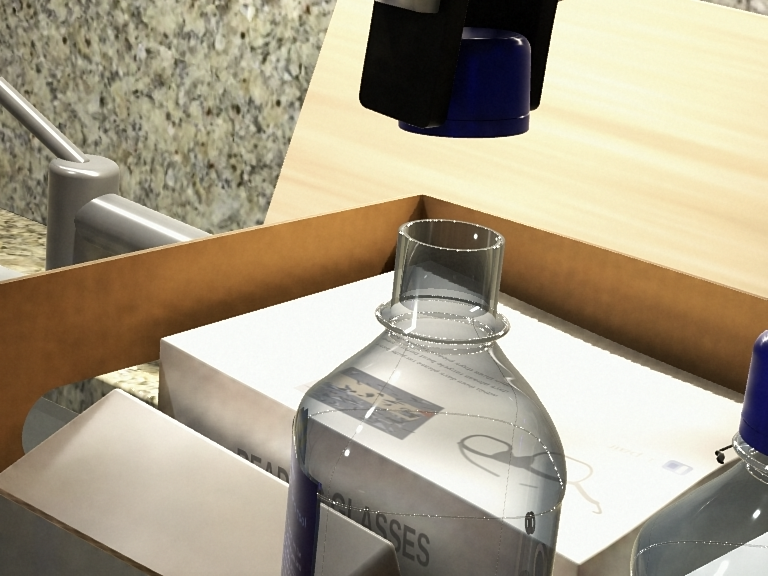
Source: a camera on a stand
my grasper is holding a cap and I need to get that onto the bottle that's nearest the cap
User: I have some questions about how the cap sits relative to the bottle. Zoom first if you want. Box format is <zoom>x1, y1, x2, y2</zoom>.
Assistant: <zoom>280, 0, 640, 360</zoom>
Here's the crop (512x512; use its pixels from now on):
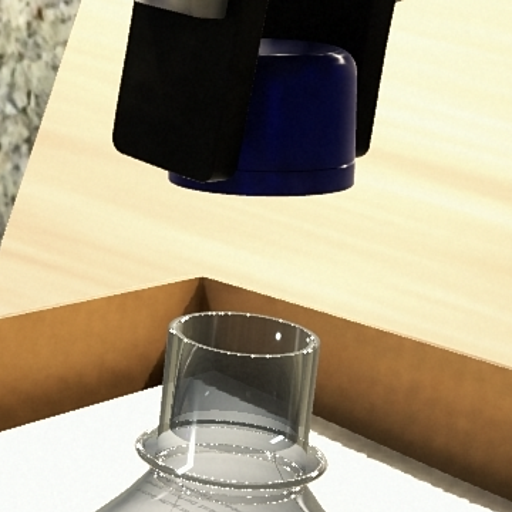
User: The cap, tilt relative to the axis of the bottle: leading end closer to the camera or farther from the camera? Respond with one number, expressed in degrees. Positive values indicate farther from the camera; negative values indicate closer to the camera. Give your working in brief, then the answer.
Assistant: Leading end at (261, 182)
20 mm back along its center line: (264, 60)
If it were straight, that would be at (274, 62)
The difference has a component of 2.1 px farther from the camera
At about 1.24 px/mm, that's 2.1 / 1.24 = 1.7 mm
Its top leans asin(1.7 / 20) = 5° that way, so its leading end points closer to the camera
Final answer: -5
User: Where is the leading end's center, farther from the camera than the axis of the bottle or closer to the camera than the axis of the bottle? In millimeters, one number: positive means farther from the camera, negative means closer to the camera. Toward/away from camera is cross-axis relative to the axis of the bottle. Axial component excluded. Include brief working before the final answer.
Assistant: Leading end at (261, 182), bottle at (244, 334)
Gap along the axis ≈ 24.9 mm
Pushed straight on, it lands at (244, 327)
Its miss has a component of 7.0 px farther from the camera
Scale that way ≈ 1.72 px/mm
Offset = 7.0 / 1.72 = 4.1 mm
Final answer: 4.1
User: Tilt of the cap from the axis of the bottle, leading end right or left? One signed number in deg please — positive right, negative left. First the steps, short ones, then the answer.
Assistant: Leading end at (261, 182)
20 mm back along its center line: (264, 60)
If it were straight, that would be at (274, 62)
The difference has a component of 10.0 px left
At about 6.18 px/mm, that's 10.0 / 6.18 = 1.6 mm
Its top leans asin(1.6 / 20) = 5° that way, so its leading end points right
Final answer: 5
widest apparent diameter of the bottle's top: 153 px
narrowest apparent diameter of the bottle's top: 44 px
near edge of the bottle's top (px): (241, 356)
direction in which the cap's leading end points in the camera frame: [-0.02, 0.97, 0.23]
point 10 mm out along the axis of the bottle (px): (250, 276)
